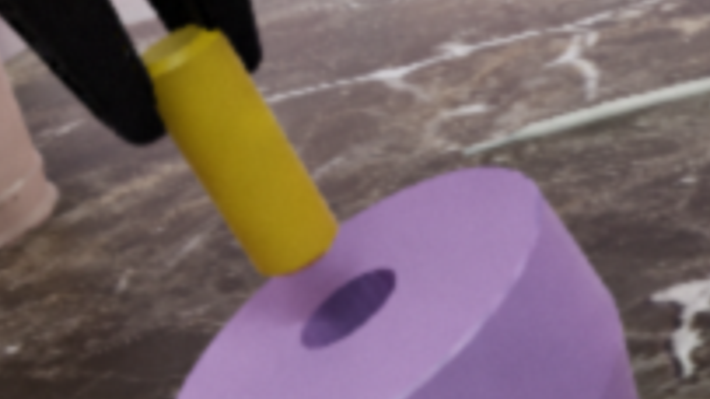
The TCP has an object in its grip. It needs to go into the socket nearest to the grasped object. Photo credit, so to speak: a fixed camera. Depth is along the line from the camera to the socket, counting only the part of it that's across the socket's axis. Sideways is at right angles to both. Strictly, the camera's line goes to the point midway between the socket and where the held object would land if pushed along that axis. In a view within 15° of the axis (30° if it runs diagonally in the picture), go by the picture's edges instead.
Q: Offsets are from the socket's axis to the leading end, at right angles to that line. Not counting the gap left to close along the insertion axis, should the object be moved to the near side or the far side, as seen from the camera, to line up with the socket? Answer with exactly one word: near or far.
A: near
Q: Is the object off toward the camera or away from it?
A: away
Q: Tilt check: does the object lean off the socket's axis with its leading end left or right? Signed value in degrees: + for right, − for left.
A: -6
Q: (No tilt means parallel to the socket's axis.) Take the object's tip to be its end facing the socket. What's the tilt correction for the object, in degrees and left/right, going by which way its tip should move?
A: 6° right
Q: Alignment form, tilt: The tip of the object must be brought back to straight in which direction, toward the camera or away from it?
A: The tip must be brought back 5° toward the camera.
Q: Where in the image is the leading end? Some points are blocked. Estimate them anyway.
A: [302, 253]
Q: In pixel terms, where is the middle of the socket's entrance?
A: [348, 307]
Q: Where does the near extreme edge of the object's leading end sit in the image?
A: [314, 268]
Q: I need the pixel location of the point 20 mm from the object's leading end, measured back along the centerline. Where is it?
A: [223, 126]
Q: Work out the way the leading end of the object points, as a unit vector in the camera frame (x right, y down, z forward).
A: [0.42, 0.80, 0.42]
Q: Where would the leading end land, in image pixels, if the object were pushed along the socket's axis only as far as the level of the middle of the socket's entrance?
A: [338, 299]
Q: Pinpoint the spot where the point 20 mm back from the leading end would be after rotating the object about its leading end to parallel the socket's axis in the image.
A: [207, 132]
